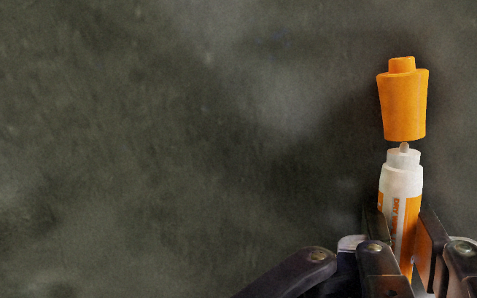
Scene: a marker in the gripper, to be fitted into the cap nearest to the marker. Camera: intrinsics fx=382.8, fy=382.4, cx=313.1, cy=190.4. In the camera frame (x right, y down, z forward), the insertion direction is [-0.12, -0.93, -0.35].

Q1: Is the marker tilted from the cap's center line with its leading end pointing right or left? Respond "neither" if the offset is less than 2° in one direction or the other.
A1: right
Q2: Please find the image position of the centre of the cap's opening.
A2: (404, 136)
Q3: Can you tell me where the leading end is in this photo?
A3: (404, 142)
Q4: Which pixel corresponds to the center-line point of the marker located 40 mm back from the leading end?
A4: (395, 233)
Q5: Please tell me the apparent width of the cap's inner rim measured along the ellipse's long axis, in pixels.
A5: 37 px
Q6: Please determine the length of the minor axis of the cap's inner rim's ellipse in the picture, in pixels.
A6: 9 px
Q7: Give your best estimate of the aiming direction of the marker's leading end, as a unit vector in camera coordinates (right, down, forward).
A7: [0.01, -0.93, -0.37]
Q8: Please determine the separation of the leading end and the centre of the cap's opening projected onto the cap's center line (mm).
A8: 2.2 mm
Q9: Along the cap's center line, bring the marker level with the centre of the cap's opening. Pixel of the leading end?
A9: (404, 136)
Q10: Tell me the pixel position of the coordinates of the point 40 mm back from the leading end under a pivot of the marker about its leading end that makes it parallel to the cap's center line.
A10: (408, 233)
